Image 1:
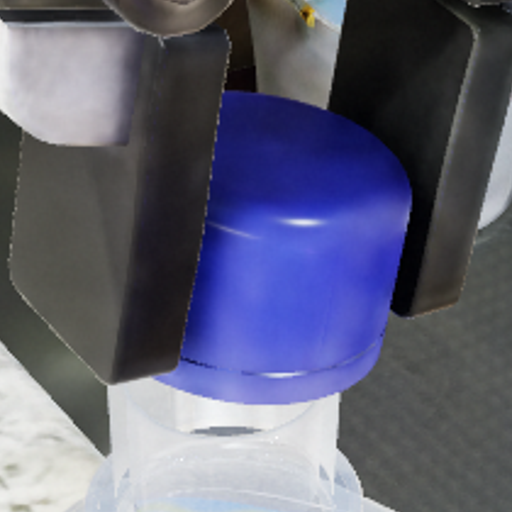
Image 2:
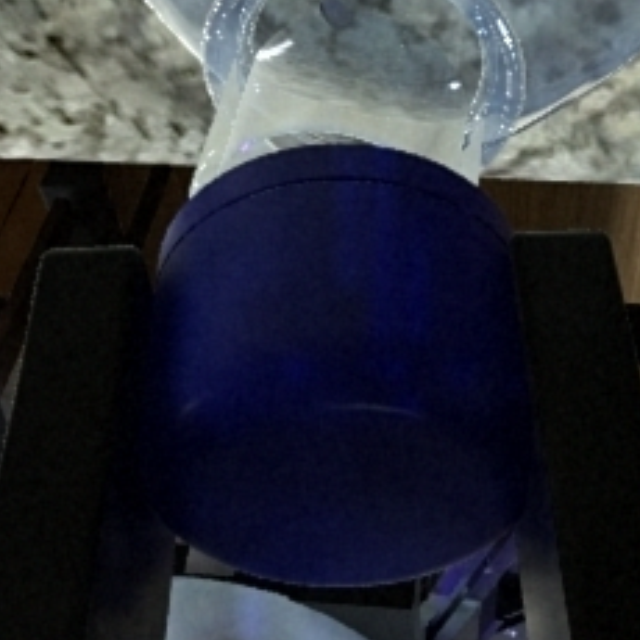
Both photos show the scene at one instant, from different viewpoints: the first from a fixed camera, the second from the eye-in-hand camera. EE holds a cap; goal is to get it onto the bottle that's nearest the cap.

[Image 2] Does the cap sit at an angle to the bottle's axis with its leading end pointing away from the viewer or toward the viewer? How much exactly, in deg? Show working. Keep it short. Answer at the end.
If it were straight, the cap would be seen about 48° from end-on
It's seen about 47° from end-on
Its tail end leans 48 - 47 = 1° toward the viewer, so its leading end points away from the viewer
Final answer: 1° away
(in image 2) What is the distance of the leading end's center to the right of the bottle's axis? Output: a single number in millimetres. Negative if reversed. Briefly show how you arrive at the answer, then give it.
Leading end at x=341, y=282, bottle at x=329, y=228
Gap along the axis ≈ 6.2 mm
Pushed straight on, it lands at x=352, y=231
Its miss has a component of 22.4 px to the right
Scale that way ≈ 11.34 px/mm
Offset = 22.4 / 11.34 = 2.0 mm
Final answer: 2.0
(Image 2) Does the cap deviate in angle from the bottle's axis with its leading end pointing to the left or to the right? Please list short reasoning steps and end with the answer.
Leading end at x=341, y=282
20 mm back along its center line: x=343, y=480
If it were straight, that would be at x=301, y=480
The difference has a component of 40.9 px to the right
At about 13.63 px/mm, that's 40.9 / 13.63 = 3.0 mm
Its tail end leans asin(3.0 / 20) = 9° that way, so its leading end points to the left
Final answer: Left
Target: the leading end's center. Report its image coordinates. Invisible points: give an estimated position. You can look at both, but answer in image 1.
x=243, y=323
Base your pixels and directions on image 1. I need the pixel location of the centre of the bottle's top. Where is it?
x=226, y=370
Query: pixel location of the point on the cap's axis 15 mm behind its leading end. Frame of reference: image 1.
x=263, y=206
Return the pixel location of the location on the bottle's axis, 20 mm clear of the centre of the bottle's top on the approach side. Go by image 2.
x=289, y=409
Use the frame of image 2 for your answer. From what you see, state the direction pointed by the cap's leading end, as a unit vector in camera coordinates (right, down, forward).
[-0.03, -0.77, 0.63]
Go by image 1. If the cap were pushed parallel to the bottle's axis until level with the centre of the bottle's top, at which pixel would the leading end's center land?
x=242, y=365
